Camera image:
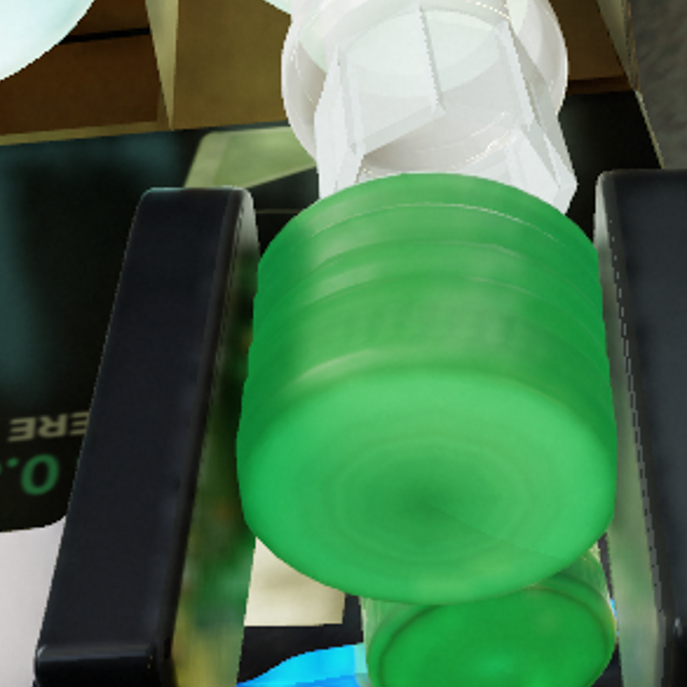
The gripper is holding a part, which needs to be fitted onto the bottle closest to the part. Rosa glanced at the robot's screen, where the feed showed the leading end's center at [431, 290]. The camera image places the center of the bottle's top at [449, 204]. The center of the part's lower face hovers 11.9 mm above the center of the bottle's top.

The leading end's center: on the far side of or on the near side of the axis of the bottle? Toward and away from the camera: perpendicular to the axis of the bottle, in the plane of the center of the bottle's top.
near side
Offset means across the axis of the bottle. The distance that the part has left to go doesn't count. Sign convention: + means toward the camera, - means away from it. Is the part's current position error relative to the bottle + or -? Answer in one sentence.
The error is +.
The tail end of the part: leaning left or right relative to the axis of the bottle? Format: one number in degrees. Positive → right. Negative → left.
-7
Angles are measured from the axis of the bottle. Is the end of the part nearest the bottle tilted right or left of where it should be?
right
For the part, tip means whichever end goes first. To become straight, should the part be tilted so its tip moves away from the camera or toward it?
It should be tilted so its tip moves away from the camera.
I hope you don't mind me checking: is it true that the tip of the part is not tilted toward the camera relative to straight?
No
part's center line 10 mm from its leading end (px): [430, 398]
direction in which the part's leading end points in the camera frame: [-0.02, -0.59, 0.81]
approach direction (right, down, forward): [-0.14, -0.55, 0.83]
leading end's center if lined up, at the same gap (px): [469, 308]
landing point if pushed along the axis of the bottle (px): [414, 186]
